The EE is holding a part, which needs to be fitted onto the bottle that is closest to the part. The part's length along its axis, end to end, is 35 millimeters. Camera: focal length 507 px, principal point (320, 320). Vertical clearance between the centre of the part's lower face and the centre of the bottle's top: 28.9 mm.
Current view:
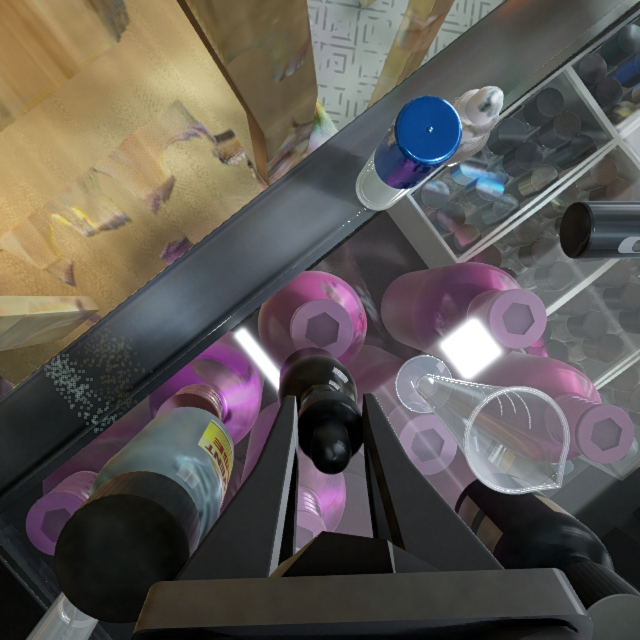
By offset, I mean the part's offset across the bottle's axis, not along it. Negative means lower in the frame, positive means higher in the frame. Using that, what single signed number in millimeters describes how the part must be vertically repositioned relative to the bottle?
-2 mm
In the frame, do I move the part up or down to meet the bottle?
down
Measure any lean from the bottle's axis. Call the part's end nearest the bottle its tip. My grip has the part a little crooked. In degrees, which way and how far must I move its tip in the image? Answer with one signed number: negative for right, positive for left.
5°
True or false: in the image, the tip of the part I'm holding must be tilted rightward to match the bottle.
False
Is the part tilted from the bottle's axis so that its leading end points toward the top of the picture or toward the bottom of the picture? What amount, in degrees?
up, 4°
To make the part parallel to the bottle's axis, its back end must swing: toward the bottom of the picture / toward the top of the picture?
up
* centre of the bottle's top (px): (322, 409)
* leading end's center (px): (329, 421)
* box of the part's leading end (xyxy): [297, 389, 362, 452]
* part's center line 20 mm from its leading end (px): (330, 441)
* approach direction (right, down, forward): [-0.08, -0.04, 1.00]
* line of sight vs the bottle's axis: 13°
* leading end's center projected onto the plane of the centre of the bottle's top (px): (322, 403)
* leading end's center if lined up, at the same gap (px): (329, 427)
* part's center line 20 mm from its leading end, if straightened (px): (336, 437)
